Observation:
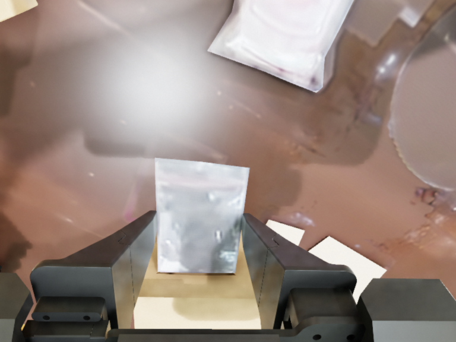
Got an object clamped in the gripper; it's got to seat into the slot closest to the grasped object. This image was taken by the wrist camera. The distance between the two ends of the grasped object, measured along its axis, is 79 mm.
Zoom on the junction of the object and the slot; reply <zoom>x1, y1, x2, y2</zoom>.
<zoom>90, 100, 280, 290</zoom>
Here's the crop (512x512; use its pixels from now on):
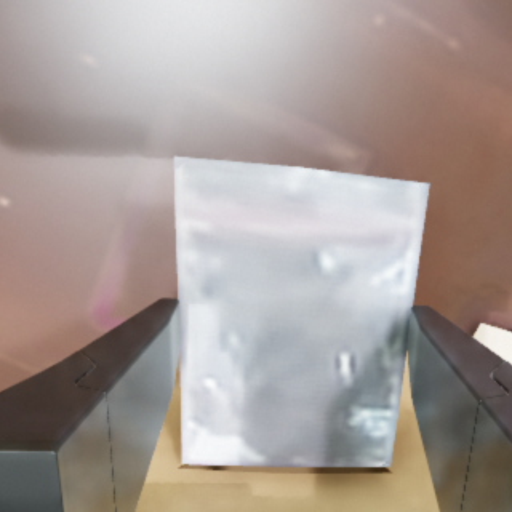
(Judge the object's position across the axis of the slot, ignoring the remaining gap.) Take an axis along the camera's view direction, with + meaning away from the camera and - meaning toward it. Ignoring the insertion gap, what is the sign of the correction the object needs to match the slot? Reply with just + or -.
+
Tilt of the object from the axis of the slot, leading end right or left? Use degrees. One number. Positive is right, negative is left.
1.1
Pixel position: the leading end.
(287, 465)
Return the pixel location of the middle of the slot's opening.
(286, 467)
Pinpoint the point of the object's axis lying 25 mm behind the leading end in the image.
(289, 381)
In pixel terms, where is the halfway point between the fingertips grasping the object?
(299, 315)
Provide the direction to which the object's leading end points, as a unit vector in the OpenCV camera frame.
[-0.06, 0.87, 0.49]
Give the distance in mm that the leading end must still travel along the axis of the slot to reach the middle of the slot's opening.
4 mm
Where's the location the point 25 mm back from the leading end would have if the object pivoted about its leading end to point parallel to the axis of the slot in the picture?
(291, 381)
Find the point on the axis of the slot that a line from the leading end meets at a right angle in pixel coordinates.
(286, 456)
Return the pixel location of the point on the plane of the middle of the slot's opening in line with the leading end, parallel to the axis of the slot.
(286, 477)
